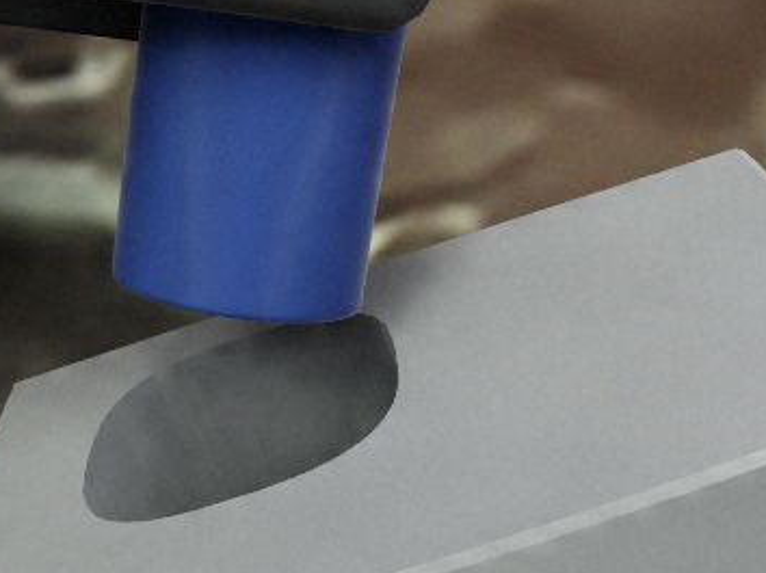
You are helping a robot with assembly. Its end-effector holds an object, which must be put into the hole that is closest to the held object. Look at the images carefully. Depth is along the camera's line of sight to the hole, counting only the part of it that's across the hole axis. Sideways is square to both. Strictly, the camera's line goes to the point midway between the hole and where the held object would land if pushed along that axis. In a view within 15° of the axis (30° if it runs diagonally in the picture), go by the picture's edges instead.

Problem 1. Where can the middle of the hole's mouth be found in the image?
[238, 408]

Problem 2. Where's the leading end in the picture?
[236, 290]

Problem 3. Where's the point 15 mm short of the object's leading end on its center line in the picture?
[271, 49]

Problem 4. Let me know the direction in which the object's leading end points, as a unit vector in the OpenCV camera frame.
[-0.18, 0.98, 0.12]

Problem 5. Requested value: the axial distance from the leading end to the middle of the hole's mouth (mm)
7.2 mm

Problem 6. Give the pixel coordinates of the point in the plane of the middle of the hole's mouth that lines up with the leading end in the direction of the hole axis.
[276, 387]

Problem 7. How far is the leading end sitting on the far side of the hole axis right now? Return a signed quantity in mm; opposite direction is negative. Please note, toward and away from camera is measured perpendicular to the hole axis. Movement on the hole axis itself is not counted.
+0.7

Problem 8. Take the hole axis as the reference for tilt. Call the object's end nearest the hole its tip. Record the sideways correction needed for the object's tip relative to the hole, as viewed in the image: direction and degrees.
Right, 29.3°

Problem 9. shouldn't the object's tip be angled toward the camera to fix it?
no

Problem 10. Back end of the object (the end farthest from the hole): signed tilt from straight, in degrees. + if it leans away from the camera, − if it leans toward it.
5.8°
